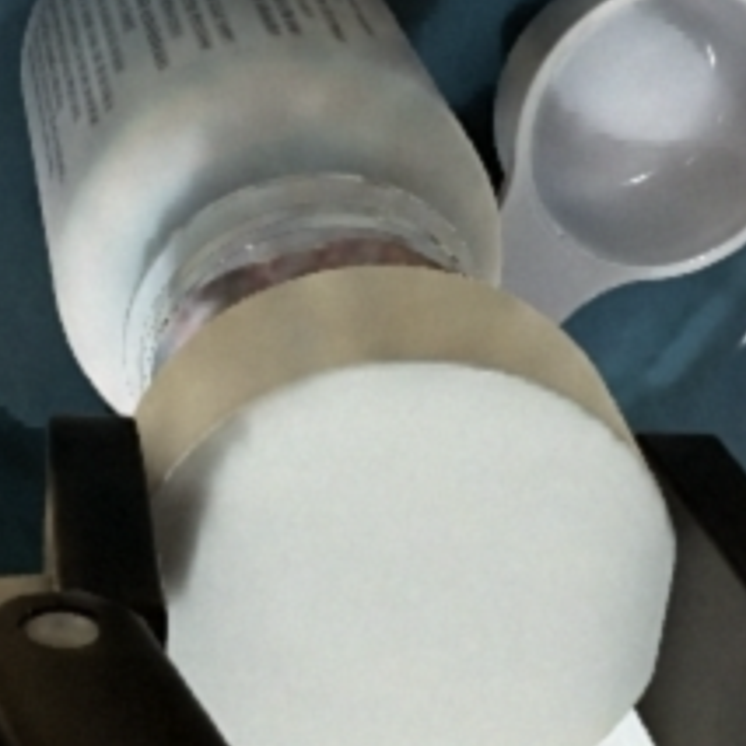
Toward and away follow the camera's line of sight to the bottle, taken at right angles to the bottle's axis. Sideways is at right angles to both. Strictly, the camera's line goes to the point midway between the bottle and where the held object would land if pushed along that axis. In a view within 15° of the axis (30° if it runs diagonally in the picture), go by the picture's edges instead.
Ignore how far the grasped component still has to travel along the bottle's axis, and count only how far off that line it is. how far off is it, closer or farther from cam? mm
closer, 9.2 mm
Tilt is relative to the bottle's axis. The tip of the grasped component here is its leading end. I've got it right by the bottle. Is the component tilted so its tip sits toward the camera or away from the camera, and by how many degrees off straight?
Tip away from the camera, 6°
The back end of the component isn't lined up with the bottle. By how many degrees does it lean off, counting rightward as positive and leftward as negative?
-2°
